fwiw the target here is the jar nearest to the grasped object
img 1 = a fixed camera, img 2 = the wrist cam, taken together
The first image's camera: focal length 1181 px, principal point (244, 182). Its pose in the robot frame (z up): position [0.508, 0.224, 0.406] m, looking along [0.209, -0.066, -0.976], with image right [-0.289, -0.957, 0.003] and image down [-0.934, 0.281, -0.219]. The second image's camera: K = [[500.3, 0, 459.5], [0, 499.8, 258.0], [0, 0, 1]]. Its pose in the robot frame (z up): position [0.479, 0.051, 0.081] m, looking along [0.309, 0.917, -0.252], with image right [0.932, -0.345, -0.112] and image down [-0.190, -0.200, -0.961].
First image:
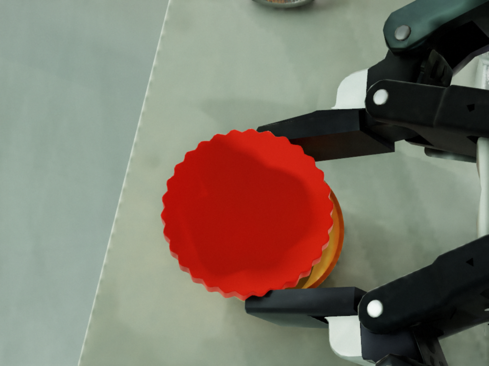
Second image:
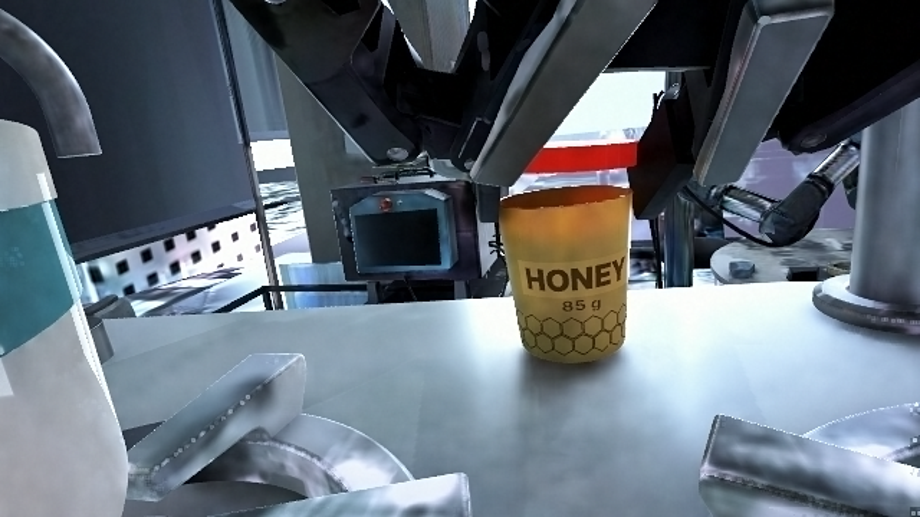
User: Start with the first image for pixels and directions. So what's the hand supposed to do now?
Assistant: Swing the grasped object's back end 3 deg toward the bottom of the picture, pivoting on its lower end. Move the grasped object 7 mm right and 2 mm toward the bottom of the picture. Then push it straight on.

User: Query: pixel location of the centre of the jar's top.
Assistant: (269, 228)

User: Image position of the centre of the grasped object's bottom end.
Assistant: (247, 216)

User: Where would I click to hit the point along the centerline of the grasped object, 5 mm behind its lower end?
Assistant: (247, 212)

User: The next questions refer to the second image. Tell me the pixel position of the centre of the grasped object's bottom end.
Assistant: (560, 166)

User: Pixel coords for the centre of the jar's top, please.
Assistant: (561, 195)

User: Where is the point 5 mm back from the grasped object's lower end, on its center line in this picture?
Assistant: (560, 151)

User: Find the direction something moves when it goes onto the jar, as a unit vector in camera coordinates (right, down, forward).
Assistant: [0.11, 0.96, 0.25]

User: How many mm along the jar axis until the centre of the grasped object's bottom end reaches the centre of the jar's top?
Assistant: 9 mm

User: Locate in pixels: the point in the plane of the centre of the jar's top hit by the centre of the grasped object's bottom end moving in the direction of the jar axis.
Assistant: (562, 192)

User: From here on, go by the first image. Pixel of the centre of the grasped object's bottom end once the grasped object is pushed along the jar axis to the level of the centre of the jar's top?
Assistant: (247, 222)
